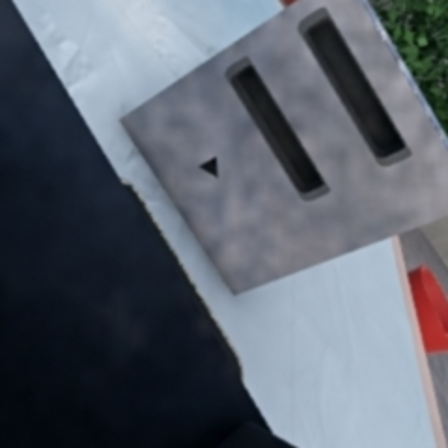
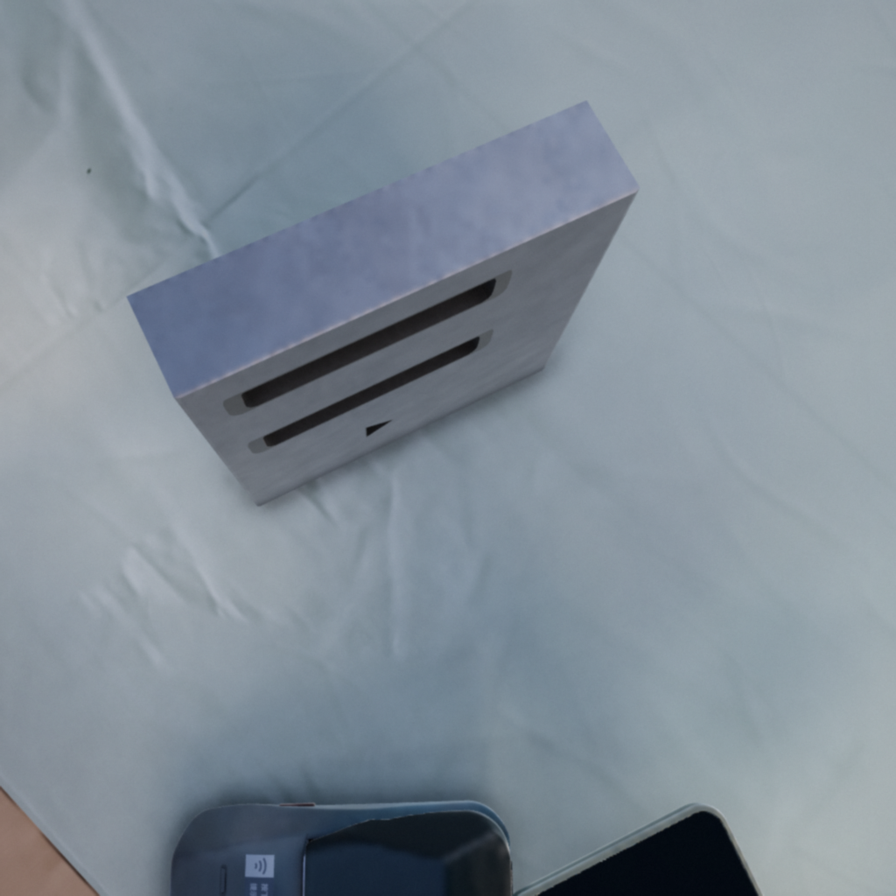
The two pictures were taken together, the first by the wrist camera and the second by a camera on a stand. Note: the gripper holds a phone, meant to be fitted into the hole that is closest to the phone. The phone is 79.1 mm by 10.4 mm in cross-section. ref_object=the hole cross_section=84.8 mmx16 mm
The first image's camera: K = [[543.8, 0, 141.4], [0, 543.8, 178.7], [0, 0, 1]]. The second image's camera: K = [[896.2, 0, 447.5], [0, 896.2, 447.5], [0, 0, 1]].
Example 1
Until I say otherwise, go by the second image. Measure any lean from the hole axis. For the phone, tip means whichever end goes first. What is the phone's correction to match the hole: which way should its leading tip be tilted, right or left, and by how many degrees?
Left, 3 degrees

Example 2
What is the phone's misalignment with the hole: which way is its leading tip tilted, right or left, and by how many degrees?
Right, 3 degrees

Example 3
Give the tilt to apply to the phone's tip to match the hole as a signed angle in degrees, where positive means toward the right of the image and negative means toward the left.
-3°

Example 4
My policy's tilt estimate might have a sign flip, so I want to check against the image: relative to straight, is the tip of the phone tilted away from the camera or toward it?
The tip is tilted away from the camera.

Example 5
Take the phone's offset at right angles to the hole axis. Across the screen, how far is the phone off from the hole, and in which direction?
1.4 mm to the left

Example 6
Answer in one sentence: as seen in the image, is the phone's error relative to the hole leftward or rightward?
Its error is leftward.
